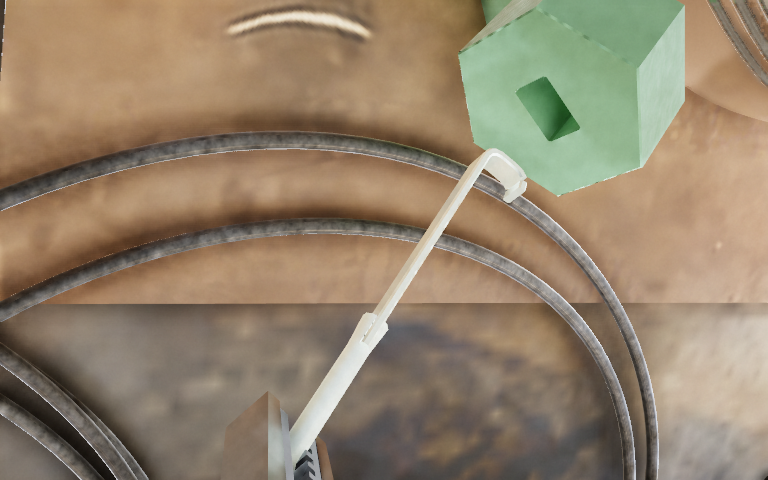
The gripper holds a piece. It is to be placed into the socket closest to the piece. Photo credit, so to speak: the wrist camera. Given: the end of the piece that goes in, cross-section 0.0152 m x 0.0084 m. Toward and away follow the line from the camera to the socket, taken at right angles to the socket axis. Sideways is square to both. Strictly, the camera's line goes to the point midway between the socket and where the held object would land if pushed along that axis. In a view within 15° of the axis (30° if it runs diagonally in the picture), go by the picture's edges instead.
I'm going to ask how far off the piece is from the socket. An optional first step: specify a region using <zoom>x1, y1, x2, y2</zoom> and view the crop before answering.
<zoom>330, 10, 670, 350</zoom>
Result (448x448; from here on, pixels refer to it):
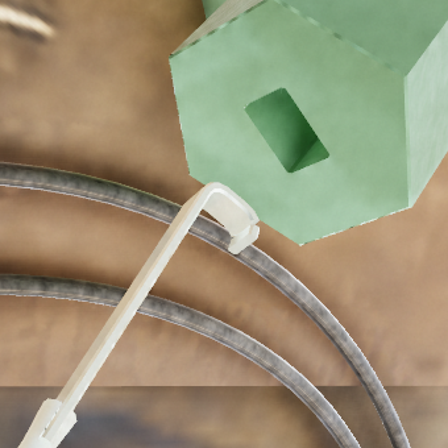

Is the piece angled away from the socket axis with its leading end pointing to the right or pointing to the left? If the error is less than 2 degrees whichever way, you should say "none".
Left

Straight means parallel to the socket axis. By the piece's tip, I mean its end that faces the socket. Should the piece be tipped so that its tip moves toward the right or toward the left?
Its tip should move toward the right.

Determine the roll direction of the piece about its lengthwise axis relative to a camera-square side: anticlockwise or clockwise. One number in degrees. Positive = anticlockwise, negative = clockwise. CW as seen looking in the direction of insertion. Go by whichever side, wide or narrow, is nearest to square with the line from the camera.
-13.2

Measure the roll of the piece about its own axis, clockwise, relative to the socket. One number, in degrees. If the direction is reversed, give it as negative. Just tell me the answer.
-13.5

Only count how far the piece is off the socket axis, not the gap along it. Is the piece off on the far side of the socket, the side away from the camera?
No

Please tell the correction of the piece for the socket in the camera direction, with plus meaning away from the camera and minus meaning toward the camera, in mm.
+2.1 mm

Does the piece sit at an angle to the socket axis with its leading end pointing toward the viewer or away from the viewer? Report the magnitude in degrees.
Toward, 3.4 degrees

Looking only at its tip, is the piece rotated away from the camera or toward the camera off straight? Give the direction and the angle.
Toward the camera, 3.4°

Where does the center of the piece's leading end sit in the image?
(229, 204)

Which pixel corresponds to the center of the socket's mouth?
(286, 131)

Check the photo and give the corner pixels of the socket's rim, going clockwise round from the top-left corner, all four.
(242, 106), (283, 86), (331, 156), (288, 174)

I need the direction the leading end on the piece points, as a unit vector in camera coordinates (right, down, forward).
[0.48, -0.69, 0.55]

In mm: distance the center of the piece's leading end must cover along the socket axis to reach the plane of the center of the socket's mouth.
31.8 mm

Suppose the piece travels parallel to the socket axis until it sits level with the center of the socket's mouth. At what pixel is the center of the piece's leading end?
(293, 127)

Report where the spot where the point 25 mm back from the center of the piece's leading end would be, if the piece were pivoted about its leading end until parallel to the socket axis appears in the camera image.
(172, 275)

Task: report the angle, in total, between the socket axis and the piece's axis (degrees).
6.6 degrees
